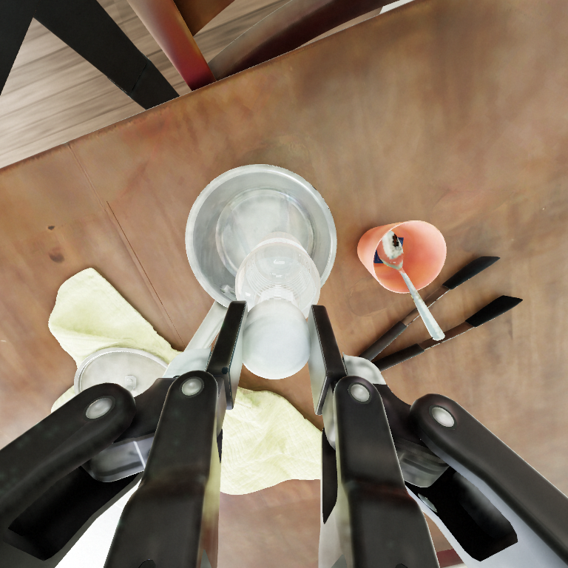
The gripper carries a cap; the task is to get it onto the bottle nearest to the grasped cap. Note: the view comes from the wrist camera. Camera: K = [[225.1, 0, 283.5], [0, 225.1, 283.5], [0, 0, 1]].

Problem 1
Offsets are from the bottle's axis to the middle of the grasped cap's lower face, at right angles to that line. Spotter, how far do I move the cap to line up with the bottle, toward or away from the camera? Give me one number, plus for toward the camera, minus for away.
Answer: -2 mm
